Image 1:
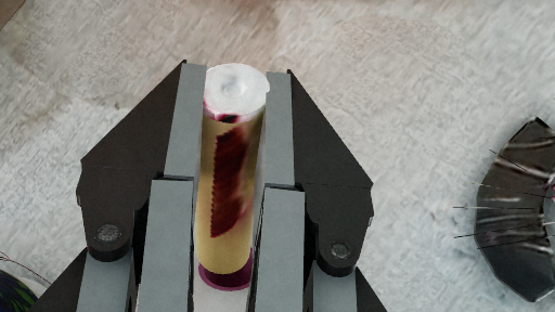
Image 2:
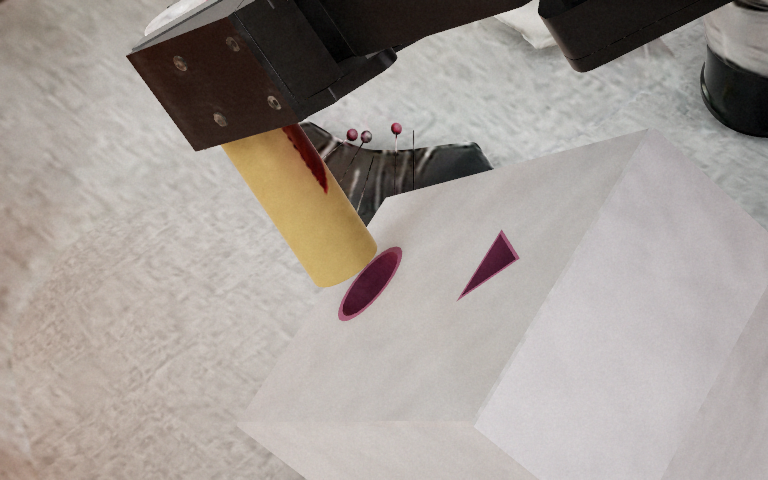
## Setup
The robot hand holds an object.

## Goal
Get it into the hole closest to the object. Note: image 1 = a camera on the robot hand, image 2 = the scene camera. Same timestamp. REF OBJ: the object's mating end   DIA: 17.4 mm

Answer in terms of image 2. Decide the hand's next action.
Swing the object's back end 16 degrees toward the bottom of the picture and 5 degrees away from the viewer, pivoting on its leading end. Shift the object 3.0 mm away from the viewer. Then guide it straight in.
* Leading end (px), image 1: (223, 251)
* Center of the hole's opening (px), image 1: (232, 266)
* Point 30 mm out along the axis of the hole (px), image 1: (228, 193)
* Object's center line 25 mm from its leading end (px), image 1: (226, 204)
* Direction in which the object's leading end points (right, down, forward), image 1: [-0.10, 0.66, 0.75]
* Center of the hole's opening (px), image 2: (369, 283)
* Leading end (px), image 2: (346, 264)
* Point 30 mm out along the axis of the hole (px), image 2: (273, 204)
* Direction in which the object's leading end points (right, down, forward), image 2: [0.51, 0.78, 0.37]
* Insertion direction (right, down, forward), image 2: [0.73, 0.61, 0.30]
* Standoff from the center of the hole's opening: 8.3 mm
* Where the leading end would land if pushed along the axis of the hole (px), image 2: (372, 286)
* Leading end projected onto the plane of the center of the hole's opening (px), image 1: (224, 270)

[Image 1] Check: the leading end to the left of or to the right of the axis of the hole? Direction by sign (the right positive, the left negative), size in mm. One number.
-2.6

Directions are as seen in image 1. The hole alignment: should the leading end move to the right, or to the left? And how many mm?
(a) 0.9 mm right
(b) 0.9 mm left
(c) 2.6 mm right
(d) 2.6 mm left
c
